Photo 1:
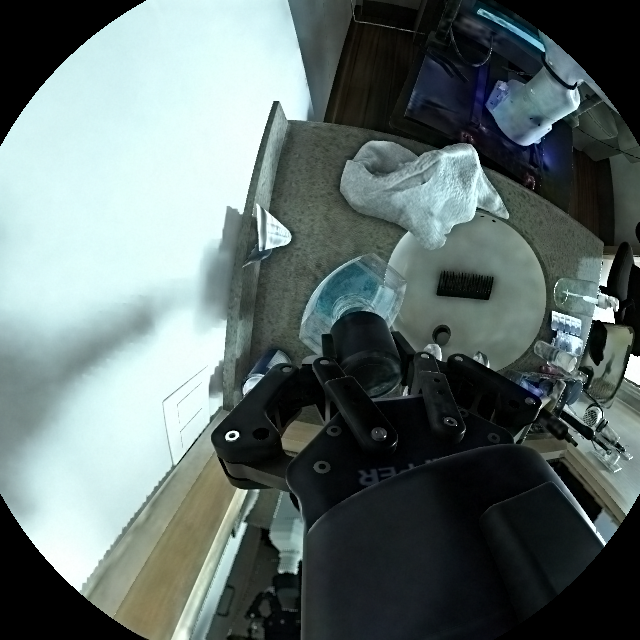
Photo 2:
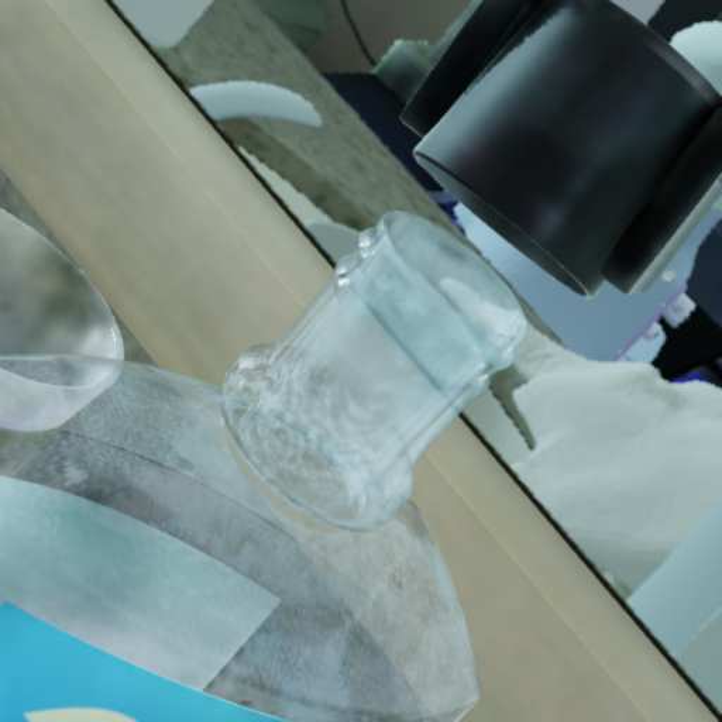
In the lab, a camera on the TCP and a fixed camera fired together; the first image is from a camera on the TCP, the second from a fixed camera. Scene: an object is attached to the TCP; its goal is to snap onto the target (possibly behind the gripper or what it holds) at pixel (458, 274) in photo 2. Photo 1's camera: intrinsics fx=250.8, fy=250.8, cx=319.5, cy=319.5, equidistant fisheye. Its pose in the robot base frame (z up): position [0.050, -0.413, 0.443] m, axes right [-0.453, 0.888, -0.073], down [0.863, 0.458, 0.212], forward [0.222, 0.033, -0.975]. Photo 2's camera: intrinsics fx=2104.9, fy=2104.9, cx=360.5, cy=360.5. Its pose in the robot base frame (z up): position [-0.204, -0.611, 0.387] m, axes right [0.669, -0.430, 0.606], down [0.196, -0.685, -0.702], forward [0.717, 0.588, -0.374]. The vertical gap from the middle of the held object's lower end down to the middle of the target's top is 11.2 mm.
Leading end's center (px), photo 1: (359, 335)
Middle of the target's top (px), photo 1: (357, 327)
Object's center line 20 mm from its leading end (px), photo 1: (364, 354)
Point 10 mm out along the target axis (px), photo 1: (358, 331)
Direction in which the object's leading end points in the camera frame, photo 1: [-0.03, -0.54, 0.84]
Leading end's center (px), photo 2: (500, 227)
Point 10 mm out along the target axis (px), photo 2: (492, 234)
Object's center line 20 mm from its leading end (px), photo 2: (569, 143)
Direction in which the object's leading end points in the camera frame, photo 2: [-0.64, 0.77, 0.02]
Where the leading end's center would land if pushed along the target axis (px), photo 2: (462, 270)
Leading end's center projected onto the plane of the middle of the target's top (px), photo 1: (358, 331)
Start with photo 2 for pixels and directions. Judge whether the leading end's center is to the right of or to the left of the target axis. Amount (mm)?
Right, 0.2 mm
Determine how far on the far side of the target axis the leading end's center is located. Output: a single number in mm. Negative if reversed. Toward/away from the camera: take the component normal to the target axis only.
3.1
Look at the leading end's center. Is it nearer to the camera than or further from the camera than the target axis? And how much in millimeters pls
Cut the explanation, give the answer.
Further, 3.1 mm
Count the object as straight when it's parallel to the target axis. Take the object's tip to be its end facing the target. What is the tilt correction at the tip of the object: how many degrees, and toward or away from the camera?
21° away from the camera
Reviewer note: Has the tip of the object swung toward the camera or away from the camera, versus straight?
The tip has swung 21° toward the camera.
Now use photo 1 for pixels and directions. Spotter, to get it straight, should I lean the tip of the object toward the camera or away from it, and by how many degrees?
Away from the camera, 21°
